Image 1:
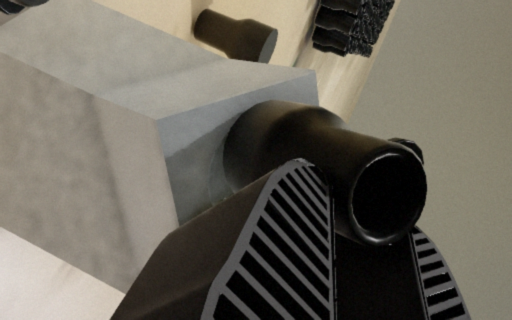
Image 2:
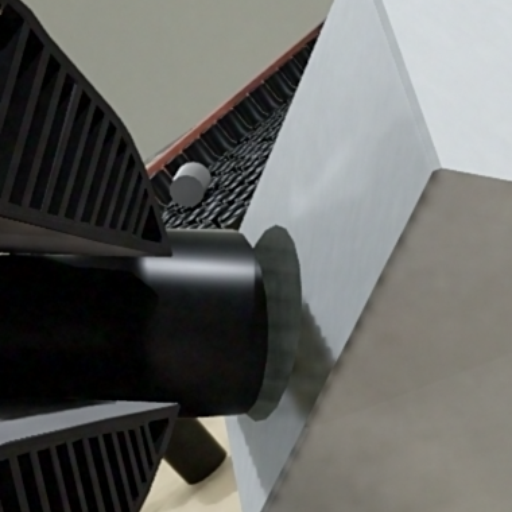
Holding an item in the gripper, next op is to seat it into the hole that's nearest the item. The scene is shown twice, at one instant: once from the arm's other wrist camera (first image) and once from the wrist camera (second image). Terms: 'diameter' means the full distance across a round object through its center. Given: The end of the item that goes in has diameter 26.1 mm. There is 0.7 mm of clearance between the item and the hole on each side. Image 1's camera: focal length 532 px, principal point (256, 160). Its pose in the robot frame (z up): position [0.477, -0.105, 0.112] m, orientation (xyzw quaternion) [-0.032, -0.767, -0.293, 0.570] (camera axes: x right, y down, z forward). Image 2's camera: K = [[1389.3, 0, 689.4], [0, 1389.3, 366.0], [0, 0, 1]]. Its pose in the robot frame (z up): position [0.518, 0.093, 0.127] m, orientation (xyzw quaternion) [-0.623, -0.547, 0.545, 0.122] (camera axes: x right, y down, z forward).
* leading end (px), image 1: (273, 154)
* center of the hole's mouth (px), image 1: (257, 173)
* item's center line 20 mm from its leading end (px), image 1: (320, 172)
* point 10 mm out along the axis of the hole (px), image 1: (282, 184)
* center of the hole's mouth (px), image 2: (265, 323)
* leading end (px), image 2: (235, 323)
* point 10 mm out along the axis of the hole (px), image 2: (192, 315)
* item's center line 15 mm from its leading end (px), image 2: (124, 325)
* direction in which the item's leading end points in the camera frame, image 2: [0.80, -0.04, 0.60]
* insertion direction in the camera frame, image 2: [0.81, 0.09, 0.58]
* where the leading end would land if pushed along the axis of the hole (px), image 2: (252, 324)
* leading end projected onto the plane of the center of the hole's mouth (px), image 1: (267, 152)

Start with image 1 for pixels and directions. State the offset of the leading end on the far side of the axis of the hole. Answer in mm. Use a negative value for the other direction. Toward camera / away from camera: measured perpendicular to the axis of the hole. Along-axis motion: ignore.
0

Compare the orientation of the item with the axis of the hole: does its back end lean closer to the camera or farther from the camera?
closer

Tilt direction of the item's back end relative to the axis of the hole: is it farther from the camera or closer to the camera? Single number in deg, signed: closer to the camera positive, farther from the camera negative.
7.4

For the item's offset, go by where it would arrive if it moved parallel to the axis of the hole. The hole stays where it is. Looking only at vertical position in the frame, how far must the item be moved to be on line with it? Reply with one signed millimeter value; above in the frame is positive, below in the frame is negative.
-6 mm

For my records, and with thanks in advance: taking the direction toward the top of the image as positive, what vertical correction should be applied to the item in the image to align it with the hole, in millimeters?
-6 mm
